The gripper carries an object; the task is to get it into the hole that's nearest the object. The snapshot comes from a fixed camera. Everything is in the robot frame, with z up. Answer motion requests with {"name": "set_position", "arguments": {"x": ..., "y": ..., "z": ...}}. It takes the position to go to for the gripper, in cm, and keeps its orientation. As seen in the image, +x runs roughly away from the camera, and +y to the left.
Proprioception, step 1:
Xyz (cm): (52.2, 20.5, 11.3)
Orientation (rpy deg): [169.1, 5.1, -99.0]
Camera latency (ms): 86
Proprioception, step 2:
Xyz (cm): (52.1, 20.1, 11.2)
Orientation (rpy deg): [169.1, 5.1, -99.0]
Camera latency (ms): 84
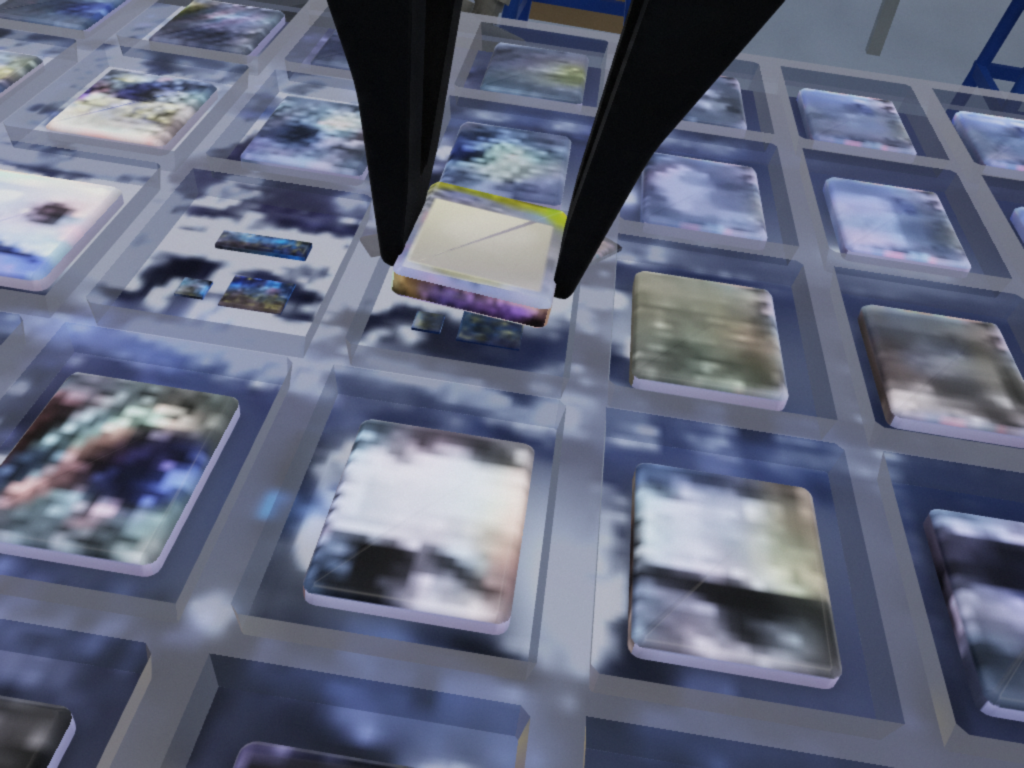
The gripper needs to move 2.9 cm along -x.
{"name": "set_position", "arguments": {"x": 49.2, "y": 20.1, "z": 11.2}}
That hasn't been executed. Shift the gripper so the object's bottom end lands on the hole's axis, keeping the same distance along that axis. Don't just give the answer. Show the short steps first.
Now at (52.1, 20.1, 11.2)
Move by (-0.1, 0.1, 0.0)
x: 52.1 - 0.1 = 52.0
y: 20.1 + 0.1 = 20.2
z: 11.2 + 0.0 = 11.2
Answer: {"name": "set_position", "arguments": {"x": 52.0, "y": 20.2, "z": 11.2}}
